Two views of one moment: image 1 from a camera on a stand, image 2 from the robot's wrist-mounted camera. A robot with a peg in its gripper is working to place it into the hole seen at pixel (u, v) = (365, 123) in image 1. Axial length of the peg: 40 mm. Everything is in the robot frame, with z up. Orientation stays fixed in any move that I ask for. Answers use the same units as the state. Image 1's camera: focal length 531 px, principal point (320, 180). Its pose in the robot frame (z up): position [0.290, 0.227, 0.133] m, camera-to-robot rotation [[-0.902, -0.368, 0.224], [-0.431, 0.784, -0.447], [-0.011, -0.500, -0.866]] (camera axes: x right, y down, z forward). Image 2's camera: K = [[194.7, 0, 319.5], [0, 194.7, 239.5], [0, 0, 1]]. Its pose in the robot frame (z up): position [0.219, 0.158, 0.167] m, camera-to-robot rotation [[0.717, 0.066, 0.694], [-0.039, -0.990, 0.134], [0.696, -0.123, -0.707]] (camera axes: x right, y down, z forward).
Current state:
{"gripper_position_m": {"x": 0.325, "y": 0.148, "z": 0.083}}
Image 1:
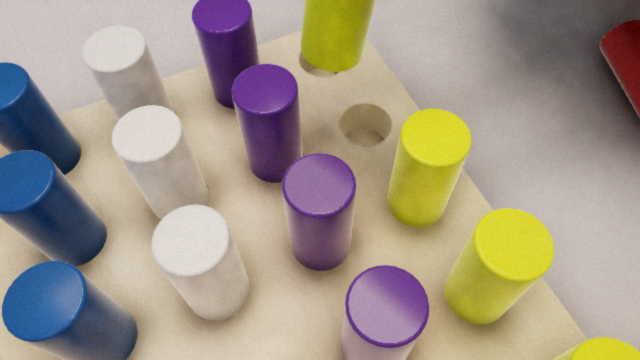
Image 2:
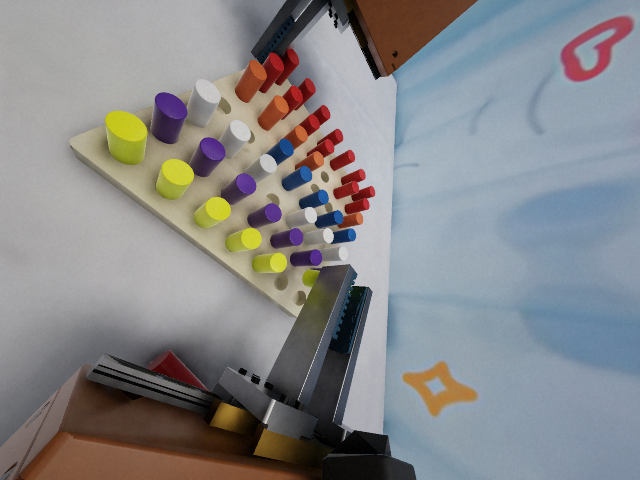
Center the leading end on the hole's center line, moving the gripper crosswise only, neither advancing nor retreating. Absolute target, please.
{"x": 0.316, "y": 0.144, "z": 0.083}
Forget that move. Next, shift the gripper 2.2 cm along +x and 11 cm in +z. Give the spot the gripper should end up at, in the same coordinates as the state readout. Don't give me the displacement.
{"x": 0.347, "y": 0.148, "z": 0.193}
